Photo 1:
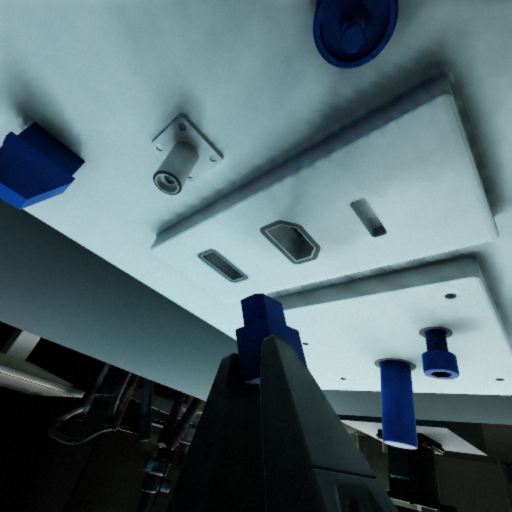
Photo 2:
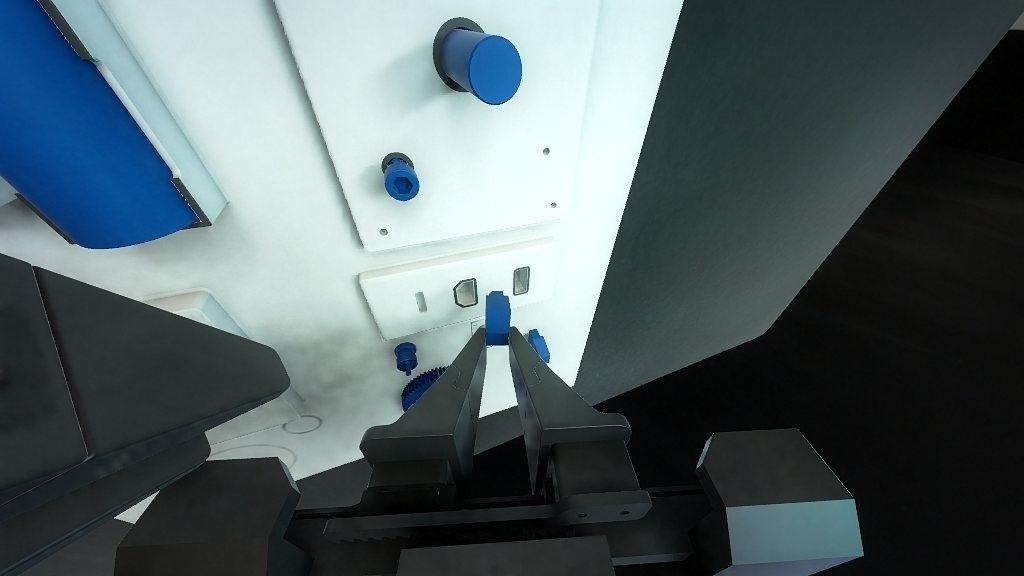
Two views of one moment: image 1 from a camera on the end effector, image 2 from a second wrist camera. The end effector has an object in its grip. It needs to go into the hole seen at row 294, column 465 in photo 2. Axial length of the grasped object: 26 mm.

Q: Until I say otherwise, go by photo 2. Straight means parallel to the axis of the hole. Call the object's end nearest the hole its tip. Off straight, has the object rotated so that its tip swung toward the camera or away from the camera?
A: Away from the camera
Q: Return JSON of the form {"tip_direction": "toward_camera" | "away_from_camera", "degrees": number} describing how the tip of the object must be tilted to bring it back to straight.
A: {"tip_direction": "toward_camera", "degrees": 19}
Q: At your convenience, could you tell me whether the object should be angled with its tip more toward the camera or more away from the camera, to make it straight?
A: Toward
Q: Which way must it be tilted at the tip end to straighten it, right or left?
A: left
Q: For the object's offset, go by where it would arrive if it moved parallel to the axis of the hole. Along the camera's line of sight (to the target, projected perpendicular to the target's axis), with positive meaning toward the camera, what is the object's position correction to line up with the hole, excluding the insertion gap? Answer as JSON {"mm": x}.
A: {"mm": -2}
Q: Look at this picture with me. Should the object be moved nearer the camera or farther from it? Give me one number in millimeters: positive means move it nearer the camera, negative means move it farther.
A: -2 mm
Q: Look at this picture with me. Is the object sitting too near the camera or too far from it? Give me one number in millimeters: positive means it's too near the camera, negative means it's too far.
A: +2 mm
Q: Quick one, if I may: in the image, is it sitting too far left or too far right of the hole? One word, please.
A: right
